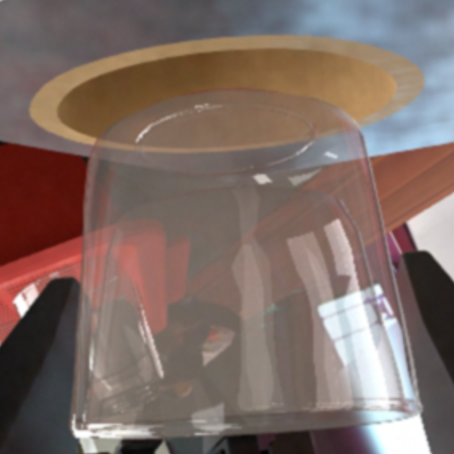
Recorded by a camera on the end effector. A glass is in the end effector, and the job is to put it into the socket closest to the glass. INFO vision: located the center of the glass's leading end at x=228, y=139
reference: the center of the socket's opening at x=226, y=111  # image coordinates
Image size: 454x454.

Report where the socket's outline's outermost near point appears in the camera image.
x=222, y=49

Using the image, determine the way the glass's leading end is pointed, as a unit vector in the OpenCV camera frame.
[-0.04, -0.98, 0.19]

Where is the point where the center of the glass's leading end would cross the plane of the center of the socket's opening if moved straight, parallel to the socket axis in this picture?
x=226, y=115

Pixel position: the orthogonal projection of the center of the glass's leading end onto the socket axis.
x=227, y=136

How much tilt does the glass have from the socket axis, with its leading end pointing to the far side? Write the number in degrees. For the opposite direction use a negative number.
9

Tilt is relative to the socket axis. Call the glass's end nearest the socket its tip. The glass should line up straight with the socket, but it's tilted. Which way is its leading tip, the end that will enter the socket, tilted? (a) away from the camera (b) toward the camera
a

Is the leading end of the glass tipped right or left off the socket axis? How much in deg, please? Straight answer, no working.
0°

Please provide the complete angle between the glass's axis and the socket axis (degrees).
9

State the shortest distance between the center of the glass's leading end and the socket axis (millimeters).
2.5
